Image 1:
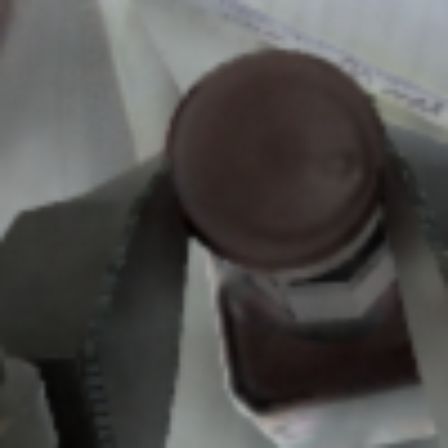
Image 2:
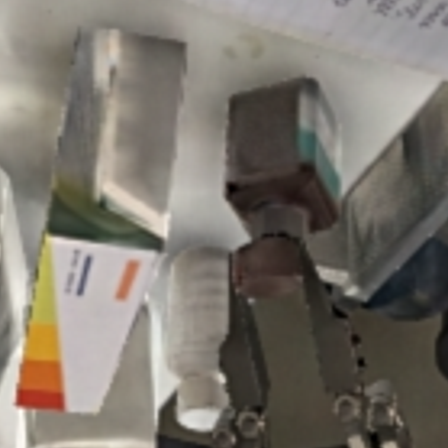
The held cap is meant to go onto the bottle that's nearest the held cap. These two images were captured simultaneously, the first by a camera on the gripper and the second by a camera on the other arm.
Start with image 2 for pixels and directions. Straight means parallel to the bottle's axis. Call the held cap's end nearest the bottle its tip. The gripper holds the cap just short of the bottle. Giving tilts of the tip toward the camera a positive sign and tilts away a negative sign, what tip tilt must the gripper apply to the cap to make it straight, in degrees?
-13.2°
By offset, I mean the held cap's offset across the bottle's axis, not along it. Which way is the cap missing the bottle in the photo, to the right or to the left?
It's missing it to the left.
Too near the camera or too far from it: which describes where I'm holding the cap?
Too near the camera.
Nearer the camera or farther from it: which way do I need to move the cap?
Farther from it.
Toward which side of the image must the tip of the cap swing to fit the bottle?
Right
